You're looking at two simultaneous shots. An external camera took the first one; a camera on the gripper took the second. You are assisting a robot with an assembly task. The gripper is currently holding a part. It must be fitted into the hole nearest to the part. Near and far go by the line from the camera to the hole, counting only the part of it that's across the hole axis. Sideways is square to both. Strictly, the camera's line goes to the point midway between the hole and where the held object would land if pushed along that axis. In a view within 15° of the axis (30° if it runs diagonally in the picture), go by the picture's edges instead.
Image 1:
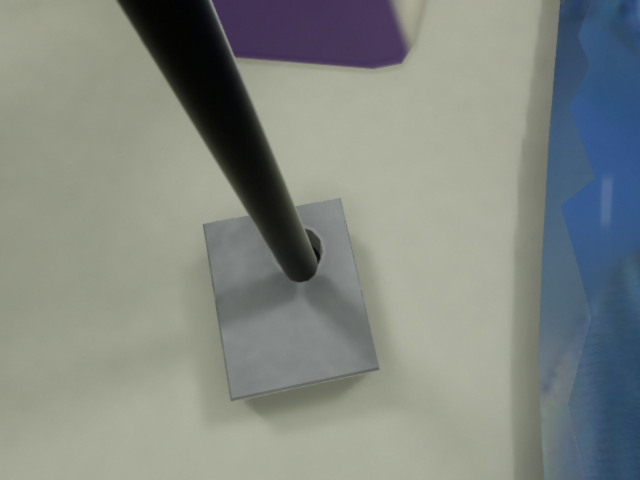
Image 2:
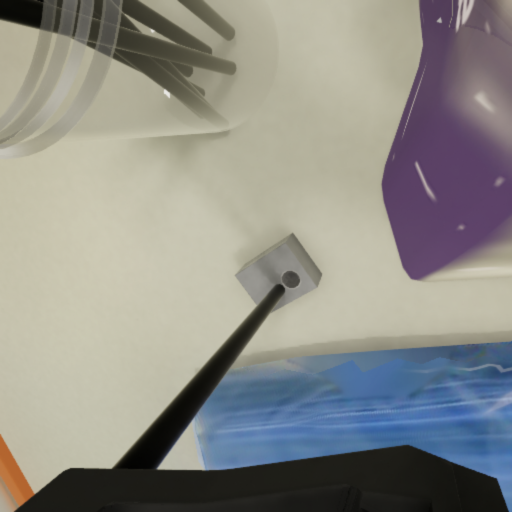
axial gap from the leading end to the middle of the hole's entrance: 11.4 mm
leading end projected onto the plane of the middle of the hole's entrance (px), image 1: (301, 274)

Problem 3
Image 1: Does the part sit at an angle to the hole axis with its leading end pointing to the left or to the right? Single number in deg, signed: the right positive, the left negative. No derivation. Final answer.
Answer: 8

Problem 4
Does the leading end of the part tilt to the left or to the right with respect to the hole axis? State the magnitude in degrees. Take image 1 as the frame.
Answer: right, 8°
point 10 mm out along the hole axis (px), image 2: (287, 285)
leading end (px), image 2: (279, 290)

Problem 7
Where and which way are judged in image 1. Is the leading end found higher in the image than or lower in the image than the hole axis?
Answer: lower
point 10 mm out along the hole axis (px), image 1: (297, 240)
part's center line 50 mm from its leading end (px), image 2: (260, 313)
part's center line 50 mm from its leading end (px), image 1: (252, 171)
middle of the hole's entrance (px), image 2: (290, 279)
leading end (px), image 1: (300, 265)
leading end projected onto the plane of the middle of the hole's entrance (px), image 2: (282, 283)

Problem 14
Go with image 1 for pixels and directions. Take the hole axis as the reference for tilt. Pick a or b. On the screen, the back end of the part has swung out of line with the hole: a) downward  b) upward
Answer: b

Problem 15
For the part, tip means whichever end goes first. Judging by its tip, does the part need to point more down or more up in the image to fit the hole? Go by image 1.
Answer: up
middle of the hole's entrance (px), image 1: (298, 250)
